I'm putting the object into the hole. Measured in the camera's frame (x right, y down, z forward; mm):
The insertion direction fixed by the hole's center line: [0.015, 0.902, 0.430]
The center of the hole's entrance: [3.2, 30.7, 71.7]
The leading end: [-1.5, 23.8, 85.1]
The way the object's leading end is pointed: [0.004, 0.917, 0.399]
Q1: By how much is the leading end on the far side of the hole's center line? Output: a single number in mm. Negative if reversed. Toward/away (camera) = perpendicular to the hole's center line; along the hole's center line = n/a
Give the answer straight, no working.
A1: 15.1
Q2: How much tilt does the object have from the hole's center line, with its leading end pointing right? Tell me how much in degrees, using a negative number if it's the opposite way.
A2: -0.6
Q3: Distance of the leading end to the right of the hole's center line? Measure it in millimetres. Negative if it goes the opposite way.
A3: -4.7
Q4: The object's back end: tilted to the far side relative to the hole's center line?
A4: yes
